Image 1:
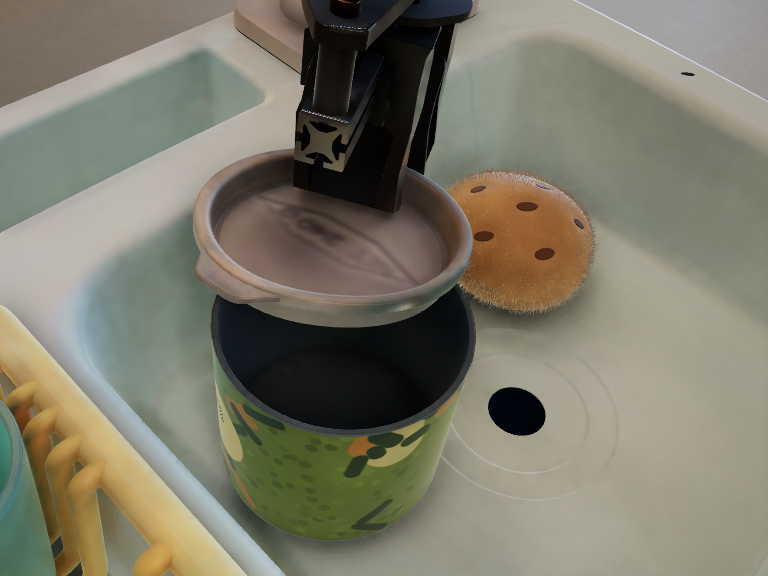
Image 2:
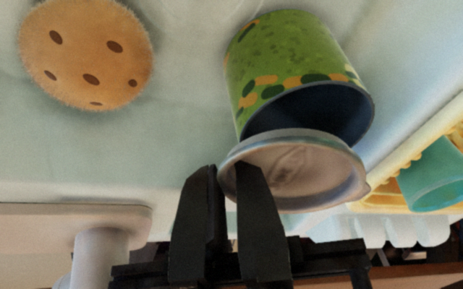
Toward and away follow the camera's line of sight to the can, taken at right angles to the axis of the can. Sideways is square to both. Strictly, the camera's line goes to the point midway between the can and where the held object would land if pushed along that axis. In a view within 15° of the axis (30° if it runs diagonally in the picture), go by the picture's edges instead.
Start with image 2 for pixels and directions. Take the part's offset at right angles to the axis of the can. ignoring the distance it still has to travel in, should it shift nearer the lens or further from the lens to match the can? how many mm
nearer the lens, 5.6 mm

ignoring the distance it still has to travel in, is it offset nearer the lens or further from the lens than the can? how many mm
further from the lens, 5.6 mm

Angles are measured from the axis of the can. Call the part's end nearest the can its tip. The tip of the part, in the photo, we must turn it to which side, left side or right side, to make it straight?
left

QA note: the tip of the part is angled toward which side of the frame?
Right

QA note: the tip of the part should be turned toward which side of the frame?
Left

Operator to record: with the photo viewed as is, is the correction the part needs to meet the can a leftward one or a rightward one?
Rightward

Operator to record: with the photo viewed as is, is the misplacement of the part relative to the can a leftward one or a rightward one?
Leftward

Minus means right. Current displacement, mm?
12.6 mm
